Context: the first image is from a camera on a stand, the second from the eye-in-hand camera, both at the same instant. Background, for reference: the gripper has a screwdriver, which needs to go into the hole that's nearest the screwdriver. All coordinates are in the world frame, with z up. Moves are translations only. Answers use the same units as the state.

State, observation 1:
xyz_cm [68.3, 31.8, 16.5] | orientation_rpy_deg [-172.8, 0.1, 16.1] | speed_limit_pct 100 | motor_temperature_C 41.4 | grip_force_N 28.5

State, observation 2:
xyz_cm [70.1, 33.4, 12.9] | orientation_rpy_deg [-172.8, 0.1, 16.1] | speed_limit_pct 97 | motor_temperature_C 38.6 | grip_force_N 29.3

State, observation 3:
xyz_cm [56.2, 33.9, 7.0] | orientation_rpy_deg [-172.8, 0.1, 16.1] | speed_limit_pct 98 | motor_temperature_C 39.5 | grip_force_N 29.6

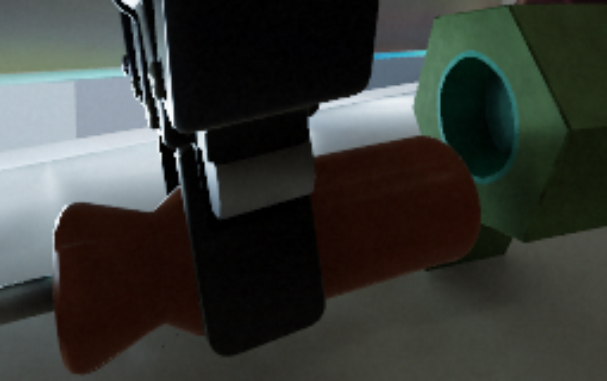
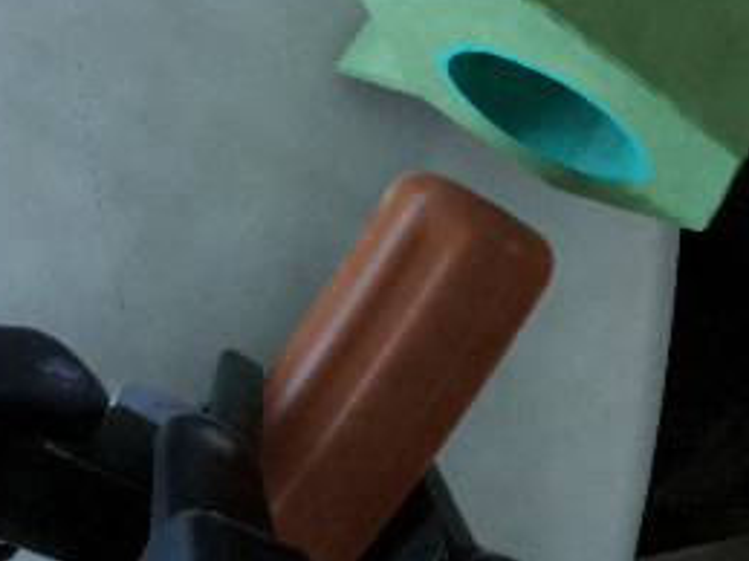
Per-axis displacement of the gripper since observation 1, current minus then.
[-12.1, 2.1, -9.5]
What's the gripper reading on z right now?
7.0 cm
